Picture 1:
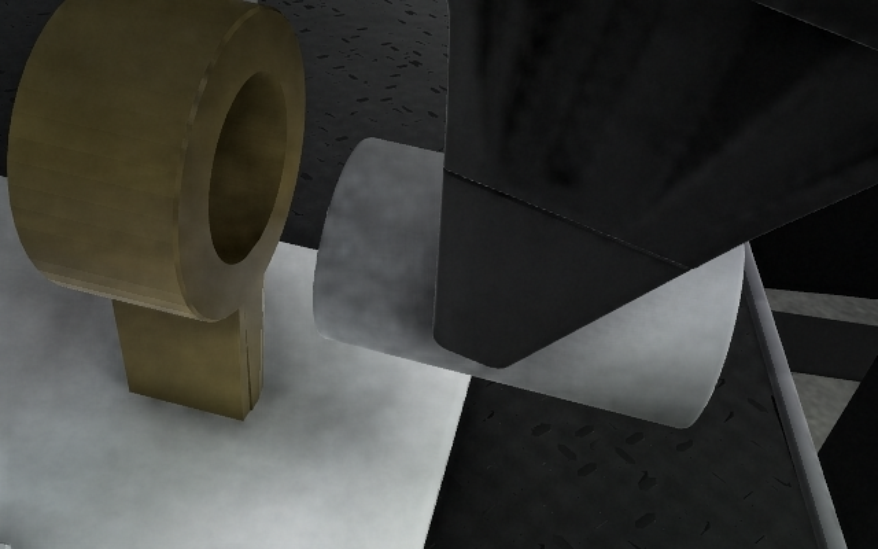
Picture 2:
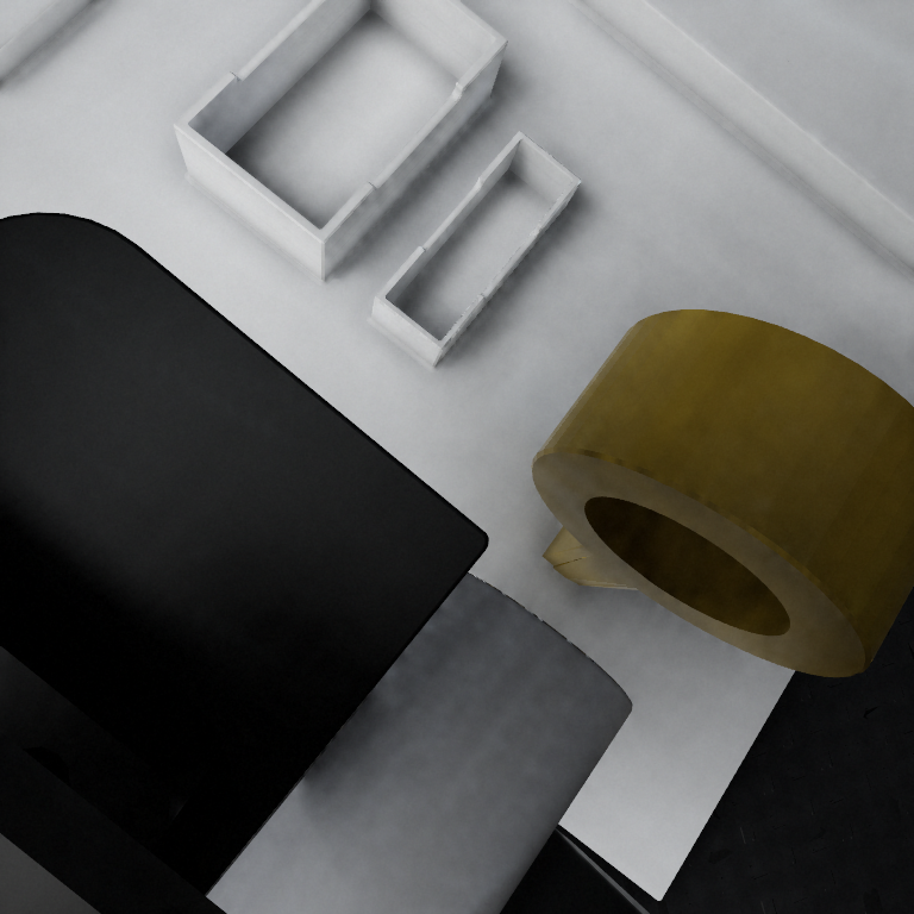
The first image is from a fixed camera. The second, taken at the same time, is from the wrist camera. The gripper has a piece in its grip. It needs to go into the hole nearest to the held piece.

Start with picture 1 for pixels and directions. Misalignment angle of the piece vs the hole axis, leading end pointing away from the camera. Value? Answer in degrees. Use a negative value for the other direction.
+0.7
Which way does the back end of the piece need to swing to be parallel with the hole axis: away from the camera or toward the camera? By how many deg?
away, 0.7°
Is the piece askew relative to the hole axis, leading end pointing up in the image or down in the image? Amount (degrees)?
up, 0.5°
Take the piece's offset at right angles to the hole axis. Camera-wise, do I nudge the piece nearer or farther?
farther
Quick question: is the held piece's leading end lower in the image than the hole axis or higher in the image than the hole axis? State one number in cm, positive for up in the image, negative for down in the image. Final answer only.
-0.76
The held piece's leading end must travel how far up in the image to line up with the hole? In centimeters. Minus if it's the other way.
+0.76
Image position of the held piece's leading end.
(344, 237)
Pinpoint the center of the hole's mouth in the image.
(251, 169)
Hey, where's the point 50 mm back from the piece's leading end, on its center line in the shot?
(653, 311)
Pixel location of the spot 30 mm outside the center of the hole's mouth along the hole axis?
(417, 206)
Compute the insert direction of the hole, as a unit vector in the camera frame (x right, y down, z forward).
[-0.97, -0.22, 0.10]
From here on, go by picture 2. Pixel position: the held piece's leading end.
(538, 632)
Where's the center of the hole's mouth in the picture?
(679, 567)
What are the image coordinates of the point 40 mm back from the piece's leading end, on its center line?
(363, 878)
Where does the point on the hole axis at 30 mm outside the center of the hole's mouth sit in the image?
(568, 737)
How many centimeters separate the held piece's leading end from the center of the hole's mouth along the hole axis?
2.08 cm
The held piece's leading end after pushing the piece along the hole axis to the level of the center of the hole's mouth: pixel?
(615, 519)
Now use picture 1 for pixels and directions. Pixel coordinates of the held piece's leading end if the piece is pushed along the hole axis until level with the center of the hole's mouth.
(223, 209)
